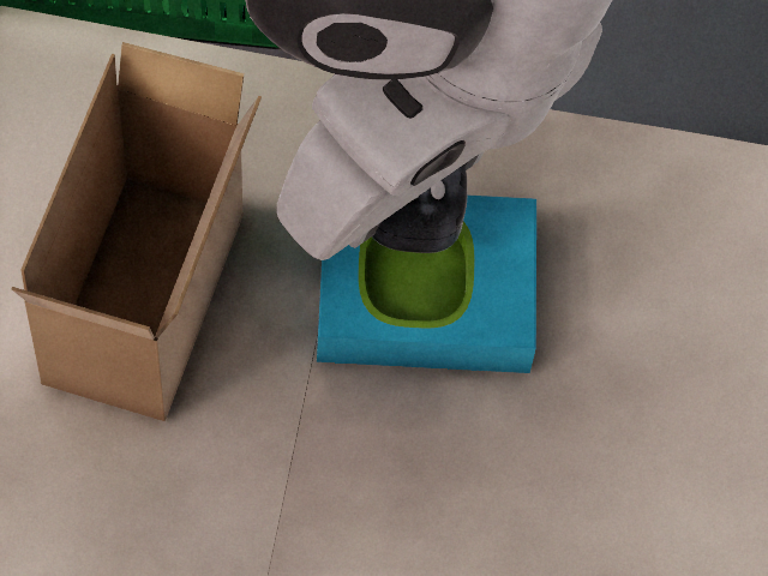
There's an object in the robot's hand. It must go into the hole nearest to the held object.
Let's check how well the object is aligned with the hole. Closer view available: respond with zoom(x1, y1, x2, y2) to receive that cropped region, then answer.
zoom(230, 100, 560, 430)
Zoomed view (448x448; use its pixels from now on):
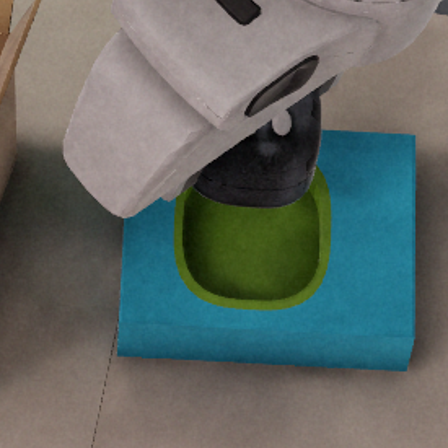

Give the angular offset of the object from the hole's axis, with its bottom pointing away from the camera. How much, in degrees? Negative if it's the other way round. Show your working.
If it were straight, the object would be seen about 30° from end-on
It's seen about 39° from end-on
Its top leans 39 - 30 = 9° away from the camera, so its bottom points toward the camera
Final answer: -9

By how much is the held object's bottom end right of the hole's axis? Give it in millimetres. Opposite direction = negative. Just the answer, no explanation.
-6.1

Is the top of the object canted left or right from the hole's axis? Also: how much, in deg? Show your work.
Bottom at (247, 146)
10 mm back along its center line: (251, 130)
If it were straight, that would be at (249, 133)
The difference has a component of 1.0 px right
At about 2.49 px/mm, that's 1.0 / 2.49 = 0.4 mm
Its top leans asin(0.4 / 10) = 2° that way, so its bottom points left
Final answer: Right, 2°

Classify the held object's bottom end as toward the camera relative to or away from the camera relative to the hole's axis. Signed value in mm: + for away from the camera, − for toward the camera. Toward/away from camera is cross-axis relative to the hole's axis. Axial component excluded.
20.3

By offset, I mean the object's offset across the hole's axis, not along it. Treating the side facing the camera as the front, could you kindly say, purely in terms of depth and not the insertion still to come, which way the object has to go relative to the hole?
Toward the front

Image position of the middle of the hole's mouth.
(252, 225)

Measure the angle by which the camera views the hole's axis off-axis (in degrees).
28°

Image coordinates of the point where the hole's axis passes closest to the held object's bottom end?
(257, 191)

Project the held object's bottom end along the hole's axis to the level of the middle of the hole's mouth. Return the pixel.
(243, 180)
